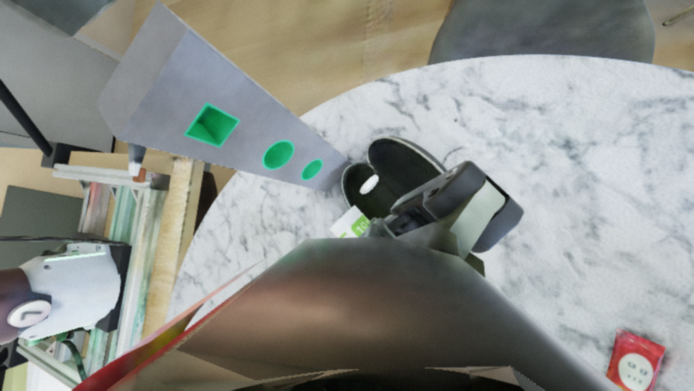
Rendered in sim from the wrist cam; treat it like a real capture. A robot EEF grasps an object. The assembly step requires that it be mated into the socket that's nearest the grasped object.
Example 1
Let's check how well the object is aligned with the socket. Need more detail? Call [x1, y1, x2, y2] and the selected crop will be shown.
[230, 110, 380, 260]
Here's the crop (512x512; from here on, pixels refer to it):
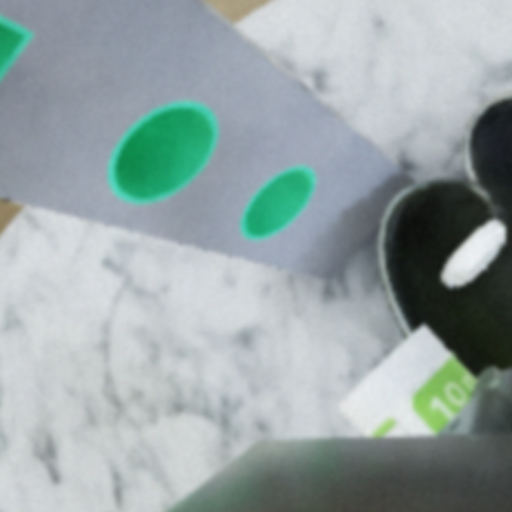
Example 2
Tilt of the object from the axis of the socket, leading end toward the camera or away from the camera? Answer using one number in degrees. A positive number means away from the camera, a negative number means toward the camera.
-12
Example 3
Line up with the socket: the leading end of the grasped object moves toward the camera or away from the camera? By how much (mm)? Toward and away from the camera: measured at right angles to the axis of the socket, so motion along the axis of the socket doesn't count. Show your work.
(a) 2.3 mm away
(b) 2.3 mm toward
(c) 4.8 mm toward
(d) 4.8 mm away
Leading end at (381, 365), socket at (165, 154)
Gap along the axis ≈ 82.8 mm
Pushed straight in, it lands at (177, 150)
Its miss has a component of 5.3 px away from the camera
Scale that way ≈ 2.32 px/mm
Offset = 5.3 / 2.32 = 2.3 mm
Answer: b
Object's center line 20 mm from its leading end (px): (438, 426)
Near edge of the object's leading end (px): (380, 363)
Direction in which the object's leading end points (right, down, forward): [-0.69, -0.72, 0.08]
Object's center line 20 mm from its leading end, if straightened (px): (438, 426)
